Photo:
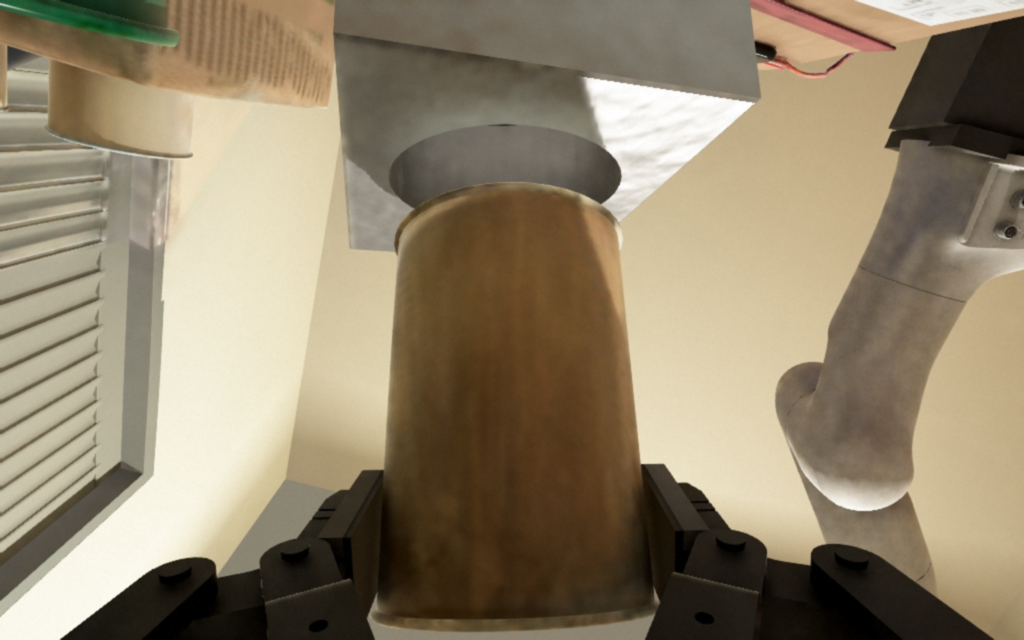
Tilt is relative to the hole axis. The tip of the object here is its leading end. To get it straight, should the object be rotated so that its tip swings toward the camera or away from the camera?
Toward the camera

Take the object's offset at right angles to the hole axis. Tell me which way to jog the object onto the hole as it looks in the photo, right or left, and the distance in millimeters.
Left, 0.7 millimeters

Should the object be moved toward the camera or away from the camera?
toward the camera

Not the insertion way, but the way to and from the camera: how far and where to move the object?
5.2 mm closer to the camera
